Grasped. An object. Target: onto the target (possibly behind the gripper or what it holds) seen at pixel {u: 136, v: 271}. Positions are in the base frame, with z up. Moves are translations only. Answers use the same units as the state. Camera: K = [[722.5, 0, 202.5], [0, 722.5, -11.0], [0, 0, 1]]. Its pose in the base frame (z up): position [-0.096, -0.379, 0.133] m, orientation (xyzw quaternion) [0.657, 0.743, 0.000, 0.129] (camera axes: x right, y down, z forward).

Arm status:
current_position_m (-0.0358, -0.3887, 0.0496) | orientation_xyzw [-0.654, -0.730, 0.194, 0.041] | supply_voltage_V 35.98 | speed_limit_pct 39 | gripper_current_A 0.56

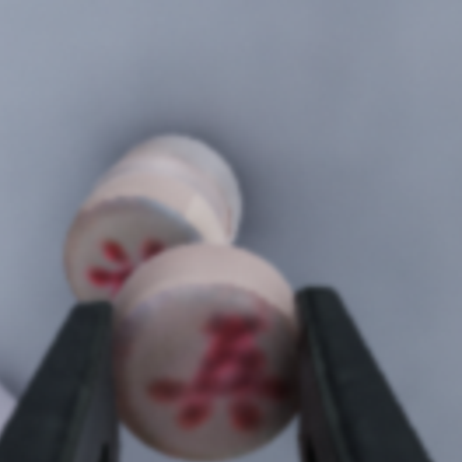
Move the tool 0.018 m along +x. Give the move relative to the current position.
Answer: (0.0180, 0.0000, 0.0000)

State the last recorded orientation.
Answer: [-0.654, -0.730, 0.194, 0.041]
